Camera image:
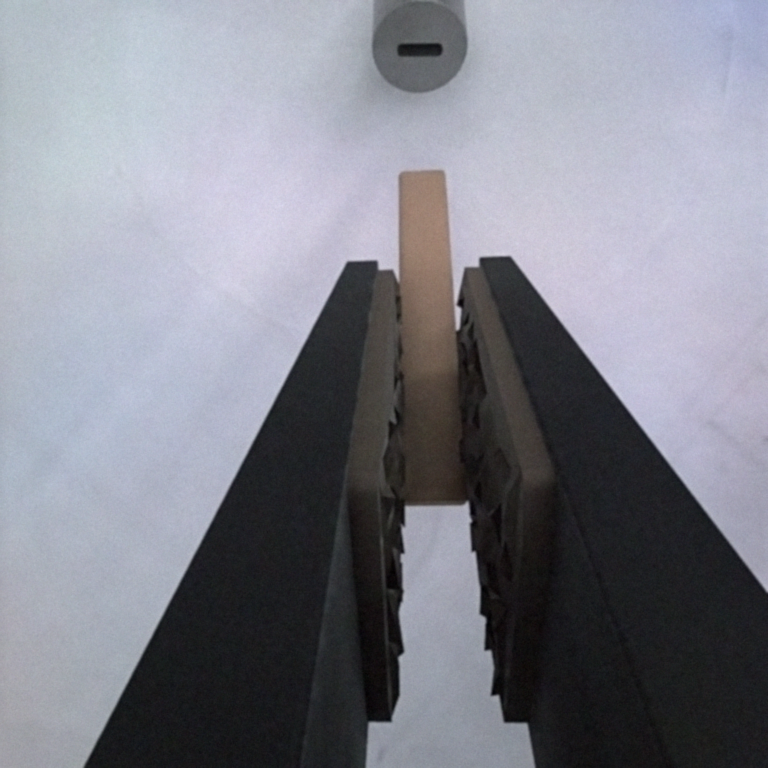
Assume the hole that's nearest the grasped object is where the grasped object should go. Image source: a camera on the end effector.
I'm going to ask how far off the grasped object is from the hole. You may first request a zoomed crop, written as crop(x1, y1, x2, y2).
crop(260, 0, 590, 330)
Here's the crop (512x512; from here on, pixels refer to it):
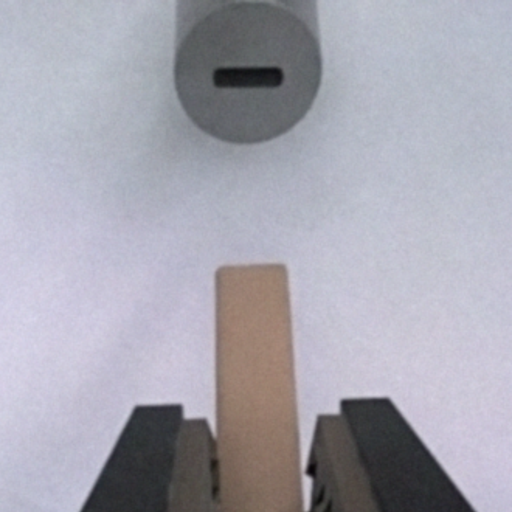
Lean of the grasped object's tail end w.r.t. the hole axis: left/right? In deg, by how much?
0°
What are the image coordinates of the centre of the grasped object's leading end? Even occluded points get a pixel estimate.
[251, 268]
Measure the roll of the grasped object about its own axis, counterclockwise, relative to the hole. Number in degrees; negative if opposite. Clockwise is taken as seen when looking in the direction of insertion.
2
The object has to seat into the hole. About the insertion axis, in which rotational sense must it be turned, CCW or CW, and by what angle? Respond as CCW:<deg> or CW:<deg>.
CW:2
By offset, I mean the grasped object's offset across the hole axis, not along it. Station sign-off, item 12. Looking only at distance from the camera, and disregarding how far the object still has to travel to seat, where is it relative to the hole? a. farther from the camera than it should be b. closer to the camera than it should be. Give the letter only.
a
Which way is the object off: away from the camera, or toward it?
away
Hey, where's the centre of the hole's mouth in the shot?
[247, 77]
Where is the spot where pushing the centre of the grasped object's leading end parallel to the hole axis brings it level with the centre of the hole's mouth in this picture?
[247, 113]
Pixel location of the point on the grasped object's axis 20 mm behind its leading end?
[255, 392]
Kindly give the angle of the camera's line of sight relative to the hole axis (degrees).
31
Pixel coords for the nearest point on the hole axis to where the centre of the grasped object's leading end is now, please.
[252, 233]
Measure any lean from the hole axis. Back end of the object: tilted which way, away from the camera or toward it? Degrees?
Toward the camera, 3°
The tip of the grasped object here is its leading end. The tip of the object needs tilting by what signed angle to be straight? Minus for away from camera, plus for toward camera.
+3°
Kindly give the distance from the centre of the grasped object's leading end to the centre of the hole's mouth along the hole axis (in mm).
29.5
